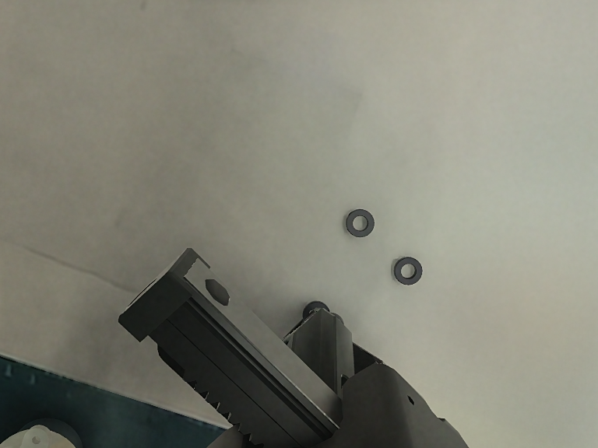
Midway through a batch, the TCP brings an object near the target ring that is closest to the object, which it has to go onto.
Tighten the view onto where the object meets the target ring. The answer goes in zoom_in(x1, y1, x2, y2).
zoom_in(280, 270, 380, 370)
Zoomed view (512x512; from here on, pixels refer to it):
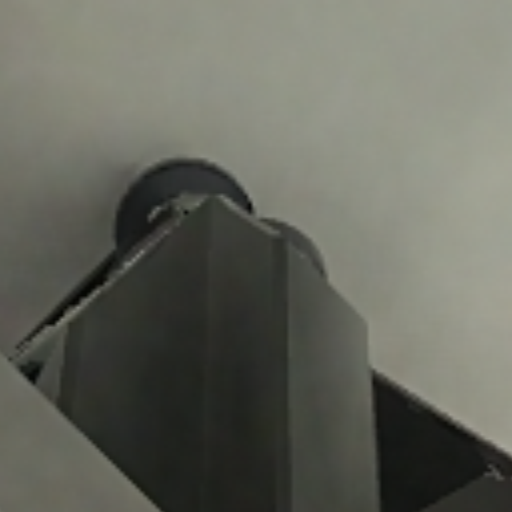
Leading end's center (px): (256, 279)
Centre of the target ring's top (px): (185, 233)
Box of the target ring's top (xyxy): [114, 164, 257, 302]
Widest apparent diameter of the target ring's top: 144 px
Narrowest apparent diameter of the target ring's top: 139 px
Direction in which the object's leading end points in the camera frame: [0.07, -0.30, 0.95]
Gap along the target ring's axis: 1 mm
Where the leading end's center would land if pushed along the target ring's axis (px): (254, 274)

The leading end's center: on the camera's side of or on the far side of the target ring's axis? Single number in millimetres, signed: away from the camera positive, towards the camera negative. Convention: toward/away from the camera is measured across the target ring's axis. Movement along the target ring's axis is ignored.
4

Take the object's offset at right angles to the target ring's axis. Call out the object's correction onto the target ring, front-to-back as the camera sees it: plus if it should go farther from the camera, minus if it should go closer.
-4 mm
